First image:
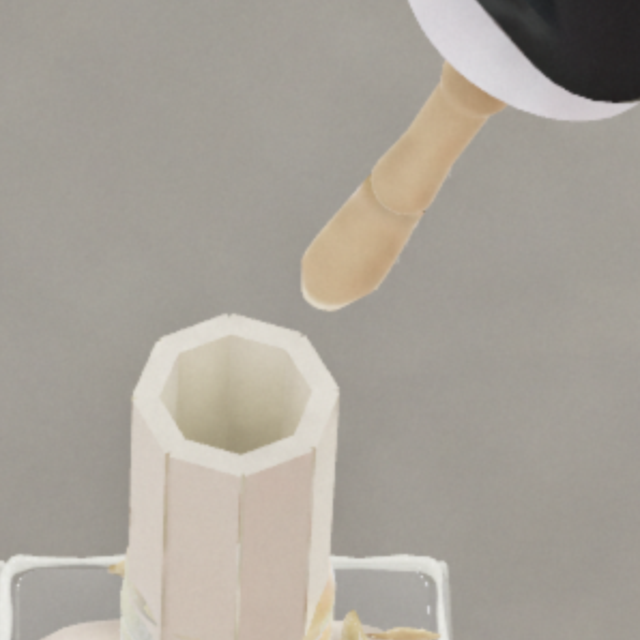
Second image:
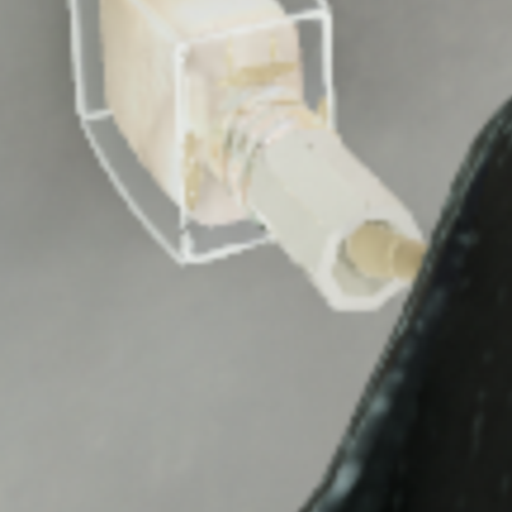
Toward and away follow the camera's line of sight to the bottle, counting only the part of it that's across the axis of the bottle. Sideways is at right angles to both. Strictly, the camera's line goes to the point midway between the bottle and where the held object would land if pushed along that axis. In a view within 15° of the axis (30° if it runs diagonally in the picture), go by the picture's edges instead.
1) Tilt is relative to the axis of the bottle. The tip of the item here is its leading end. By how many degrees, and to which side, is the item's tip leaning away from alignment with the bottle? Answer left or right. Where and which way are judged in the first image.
22 degrees, left
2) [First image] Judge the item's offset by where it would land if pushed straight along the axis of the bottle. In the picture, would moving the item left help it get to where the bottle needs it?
Yes
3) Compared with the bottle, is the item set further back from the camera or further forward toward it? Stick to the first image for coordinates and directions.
Further back
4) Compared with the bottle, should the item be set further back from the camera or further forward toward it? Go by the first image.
Further forward
